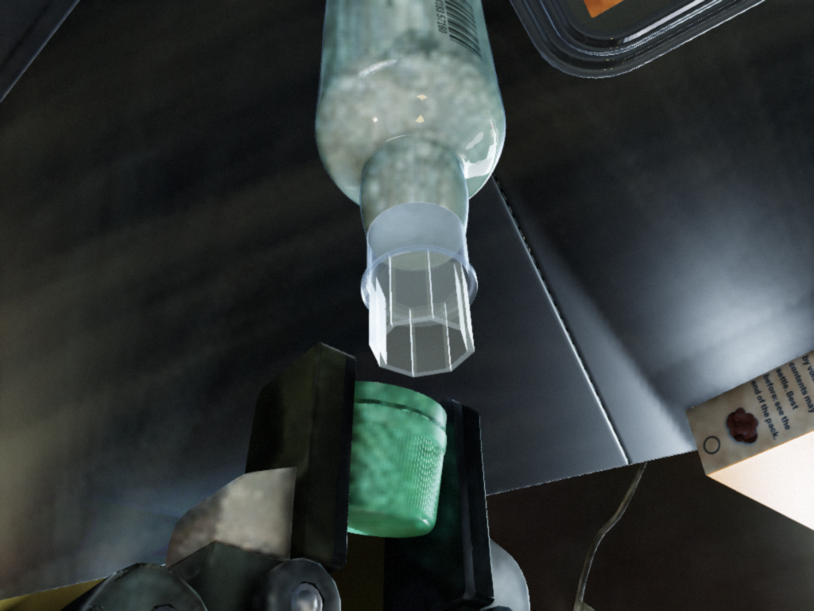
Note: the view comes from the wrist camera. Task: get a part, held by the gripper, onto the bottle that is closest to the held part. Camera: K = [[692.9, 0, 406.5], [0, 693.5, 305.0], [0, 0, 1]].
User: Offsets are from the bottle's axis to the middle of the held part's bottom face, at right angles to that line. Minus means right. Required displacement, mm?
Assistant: -8.4 mm
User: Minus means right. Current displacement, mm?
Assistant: 8.4 mm
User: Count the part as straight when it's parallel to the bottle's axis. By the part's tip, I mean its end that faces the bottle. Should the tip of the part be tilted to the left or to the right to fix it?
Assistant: The tip should be tilted to the left.
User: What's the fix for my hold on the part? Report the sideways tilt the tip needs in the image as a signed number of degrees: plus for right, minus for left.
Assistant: -9°
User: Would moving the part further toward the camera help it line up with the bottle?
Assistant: Yes
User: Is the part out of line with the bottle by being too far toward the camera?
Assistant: No
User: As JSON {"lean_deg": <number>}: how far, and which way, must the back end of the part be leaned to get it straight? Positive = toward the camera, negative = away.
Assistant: {"lean_deg": 10}
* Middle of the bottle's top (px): (422, 348)
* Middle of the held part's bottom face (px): (380, 408)
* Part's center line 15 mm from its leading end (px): (367, 487)
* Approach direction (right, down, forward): [-0.03, -0.78, 0.63]
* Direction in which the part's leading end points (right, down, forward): [0.13, -0.86, 0.48]
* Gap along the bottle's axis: 11.6 mm
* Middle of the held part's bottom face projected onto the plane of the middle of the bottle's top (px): (379, 356)
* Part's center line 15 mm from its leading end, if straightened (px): (381, 483)
